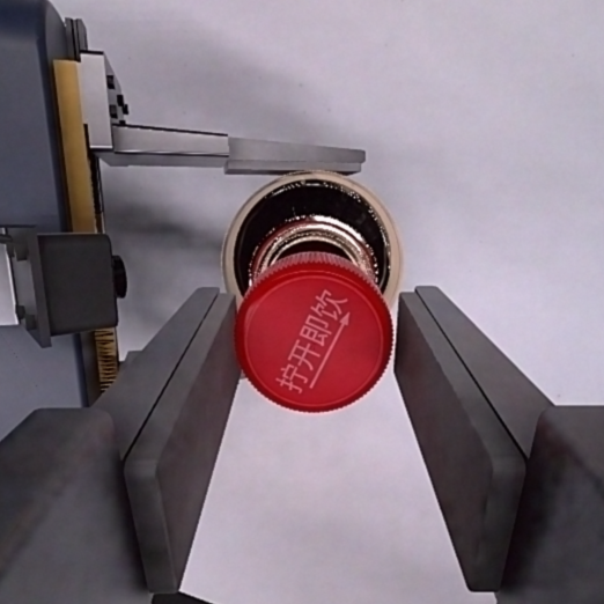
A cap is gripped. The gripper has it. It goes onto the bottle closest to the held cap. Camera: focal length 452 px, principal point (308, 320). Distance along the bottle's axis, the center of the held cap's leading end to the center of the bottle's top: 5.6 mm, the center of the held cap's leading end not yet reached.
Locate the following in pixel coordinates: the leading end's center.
(313, 323)

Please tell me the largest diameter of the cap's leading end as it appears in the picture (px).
144 px

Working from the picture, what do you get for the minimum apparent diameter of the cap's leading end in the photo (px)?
137 px

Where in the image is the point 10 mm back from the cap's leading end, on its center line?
(313, 339)

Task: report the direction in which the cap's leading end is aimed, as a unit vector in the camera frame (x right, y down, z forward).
[0.00, -0.28, 0.96]

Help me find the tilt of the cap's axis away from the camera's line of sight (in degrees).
17°

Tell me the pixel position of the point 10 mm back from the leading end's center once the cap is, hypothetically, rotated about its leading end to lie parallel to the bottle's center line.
(313, 335)

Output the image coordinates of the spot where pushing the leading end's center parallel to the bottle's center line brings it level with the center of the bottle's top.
(313, 318)

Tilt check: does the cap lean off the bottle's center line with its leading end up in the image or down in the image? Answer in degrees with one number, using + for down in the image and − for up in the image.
-4

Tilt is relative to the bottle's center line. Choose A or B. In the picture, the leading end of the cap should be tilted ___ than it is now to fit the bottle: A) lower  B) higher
A

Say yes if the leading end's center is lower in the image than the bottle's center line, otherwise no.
yes

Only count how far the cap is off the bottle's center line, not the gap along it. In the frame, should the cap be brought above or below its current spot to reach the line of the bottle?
Above
